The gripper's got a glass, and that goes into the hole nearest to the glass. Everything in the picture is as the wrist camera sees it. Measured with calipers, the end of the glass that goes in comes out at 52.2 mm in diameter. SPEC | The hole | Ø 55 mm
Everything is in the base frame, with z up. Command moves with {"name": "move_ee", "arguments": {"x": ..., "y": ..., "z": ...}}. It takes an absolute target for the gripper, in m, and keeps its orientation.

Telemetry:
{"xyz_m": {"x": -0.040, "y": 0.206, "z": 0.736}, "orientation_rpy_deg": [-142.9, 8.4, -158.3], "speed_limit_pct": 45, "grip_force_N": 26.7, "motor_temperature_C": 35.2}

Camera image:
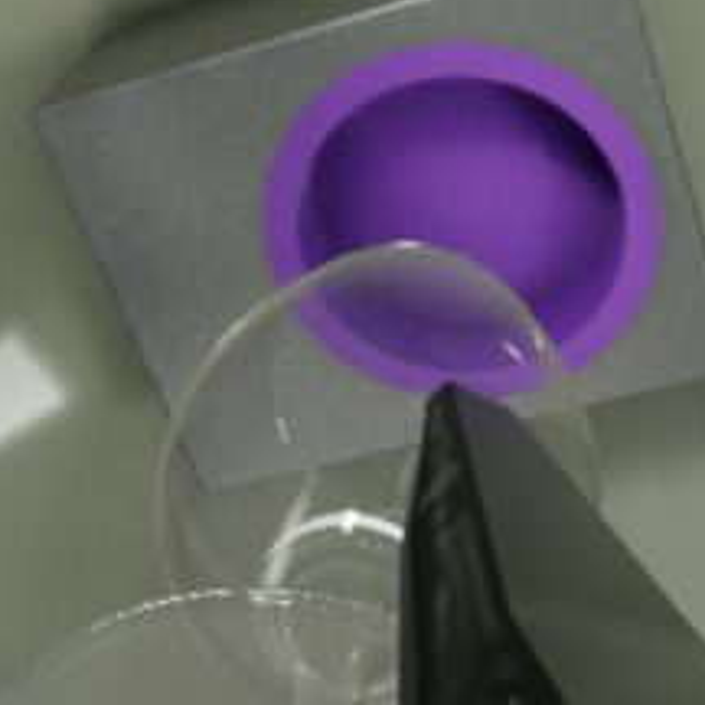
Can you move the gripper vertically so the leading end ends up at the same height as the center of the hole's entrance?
{"name": "move_ee", "arguments": {"x": -0.040, "y": 0.206, "z": 0.727}}
